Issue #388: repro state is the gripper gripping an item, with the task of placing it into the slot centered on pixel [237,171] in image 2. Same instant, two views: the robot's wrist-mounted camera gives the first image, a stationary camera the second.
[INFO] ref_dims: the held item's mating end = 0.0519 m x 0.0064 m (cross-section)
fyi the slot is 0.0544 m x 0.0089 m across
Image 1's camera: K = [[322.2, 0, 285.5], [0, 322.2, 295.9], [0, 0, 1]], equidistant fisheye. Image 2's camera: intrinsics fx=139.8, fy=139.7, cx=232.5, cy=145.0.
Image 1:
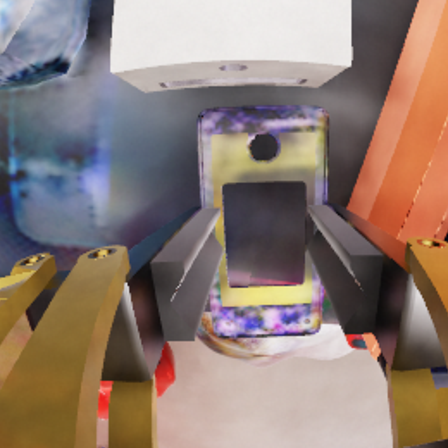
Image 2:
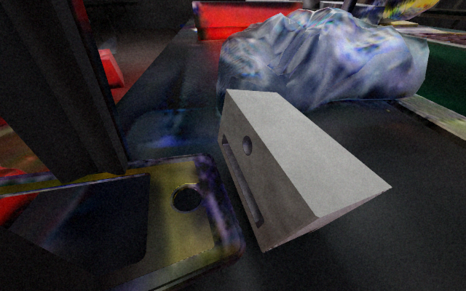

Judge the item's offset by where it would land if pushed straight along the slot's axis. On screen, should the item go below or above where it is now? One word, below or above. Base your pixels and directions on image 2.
above

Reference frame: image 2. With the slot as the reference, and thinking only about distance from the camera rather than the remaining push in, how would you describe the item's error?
Closer to the camera than the target

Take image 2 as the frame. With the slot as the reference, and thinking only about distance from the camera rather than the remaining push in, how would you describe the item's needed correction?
Further from the camera

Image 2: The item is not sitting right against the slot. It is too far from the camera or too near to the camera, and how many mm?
Too near to the camera, by 8.3 mm.
